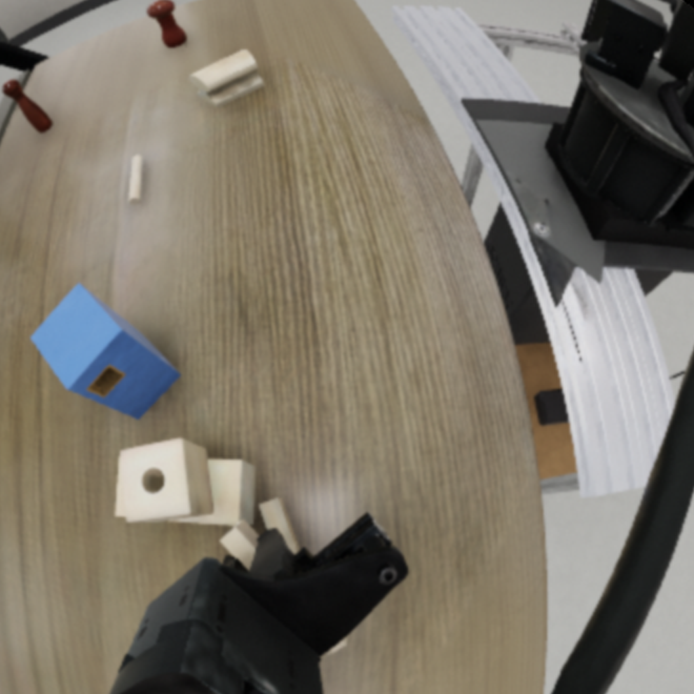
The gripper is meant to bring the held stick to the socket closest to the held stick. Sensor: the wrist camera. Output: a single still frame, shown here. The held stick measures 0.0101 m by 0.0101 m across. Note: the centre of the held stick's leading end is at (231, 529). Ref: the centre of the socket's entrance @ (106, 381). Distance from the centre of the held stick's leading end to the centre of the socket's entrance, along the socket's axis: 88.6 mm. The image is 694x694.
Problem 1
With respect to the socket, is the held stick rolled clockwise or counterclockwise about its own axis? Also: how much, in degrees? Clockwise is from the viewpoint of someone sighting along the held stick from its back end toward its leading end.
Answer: Can't tell exactly from this view: probably between 10° counterclockwise and 47° counterclockwise. I'd look again from closer, or from another side.
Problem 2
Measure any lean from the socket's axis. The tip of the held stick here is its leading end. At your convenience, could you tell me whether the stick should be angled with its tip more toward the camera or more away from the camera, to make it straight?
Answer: Away
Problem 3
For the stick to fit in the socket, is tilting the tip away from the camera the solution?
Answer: Yes
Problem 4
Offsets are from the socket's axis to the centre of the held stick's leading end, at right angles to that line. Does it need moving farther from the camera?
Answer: No.
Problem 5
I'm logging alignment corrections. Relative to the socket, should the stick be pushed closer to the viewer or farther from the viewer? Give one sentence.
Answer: It should be pushed closer to the viewer.
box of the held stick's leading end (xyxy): [219, 518, 243, 540]
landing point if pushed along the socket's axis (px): (111, 388)
